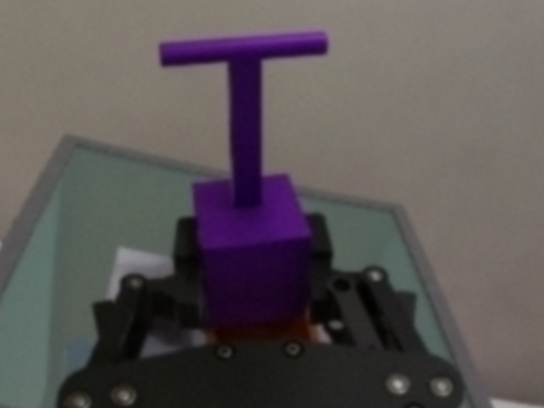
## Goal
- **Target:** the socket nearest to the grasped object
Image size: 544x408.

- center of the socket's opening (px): (262, 321)
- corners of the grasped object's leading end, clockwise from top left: (198, 262), (285, 251), (306, 316), (208, 329)
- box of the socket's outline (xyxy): [215, 282, 314, 361]
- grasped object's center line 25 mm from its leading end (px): (248, 231)
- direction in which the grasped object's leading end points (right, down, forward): [0.00, 0.90, 0.43]
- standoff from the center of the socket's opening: 6.8 mm
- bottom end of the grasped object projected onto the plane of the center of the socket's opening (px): (244, 303)
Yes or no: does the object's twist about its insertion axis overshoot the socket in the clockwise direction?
No
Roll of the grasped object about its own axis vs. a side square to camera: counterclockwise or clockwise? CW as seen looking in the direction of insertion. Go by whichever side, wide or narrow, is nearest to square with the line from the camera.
counterclockwise
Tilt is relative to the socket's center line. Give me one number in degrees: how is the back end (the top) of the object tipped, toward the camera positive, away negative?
+9°
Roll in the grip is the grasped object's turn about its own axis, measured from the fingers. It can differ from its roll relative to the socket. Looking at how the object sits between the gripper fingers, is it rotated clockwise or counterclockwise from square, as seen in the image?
Counterclockwise
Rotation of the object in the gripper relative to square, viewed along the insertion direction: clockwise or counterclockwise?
Counterclockwise
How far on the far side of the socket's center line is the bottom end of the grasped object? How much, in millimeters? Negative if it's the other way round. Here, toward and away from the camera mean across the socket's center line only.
5.5
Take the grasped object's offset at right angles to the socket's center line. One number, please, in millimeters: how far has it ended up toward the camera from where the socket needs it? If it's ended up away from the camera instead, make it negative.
-5.5 mm
